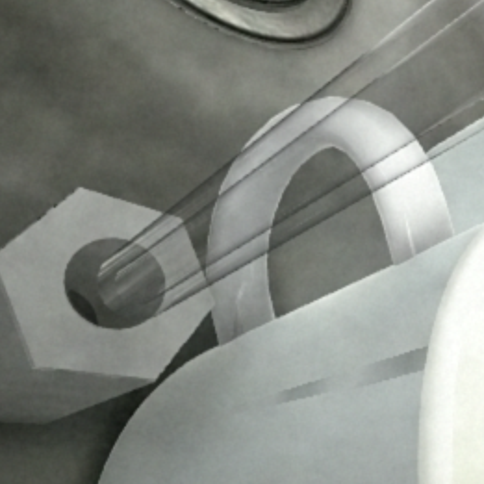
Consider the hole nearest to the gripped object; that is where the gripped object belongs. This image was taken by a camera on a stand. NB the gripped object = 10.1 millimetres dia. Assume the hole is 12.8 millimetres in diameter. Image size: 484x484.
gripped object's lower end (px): (138, 283)
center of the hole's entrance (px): (117, 282)
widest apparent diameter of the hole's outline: 102 px
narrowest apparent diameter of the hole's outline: 90 px
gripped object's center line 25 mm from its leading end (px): (233, 219)
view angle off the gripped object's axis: 27 degrees
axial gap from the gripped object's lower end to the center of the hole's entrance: 2.0 mm
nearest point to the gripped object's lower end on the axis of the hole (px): (123, 278)
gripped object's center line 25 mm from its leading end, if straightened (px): (234, 222)
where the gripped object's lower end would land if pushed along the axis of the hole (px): (132, 287)
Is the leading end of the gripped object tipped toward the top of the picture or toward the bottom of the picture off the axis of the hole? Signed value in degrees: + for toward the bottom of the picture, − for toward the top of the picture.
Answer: 1
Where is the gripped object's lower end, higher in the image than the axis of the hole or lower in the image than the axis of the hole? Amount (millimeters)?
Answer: 0.1 mm lower
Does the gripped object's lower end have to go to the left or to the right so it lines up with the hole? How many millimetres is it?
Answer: 1.9 mm left
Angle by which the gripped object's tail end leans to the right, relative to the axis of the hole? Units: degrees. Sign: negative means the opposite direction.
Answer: -1
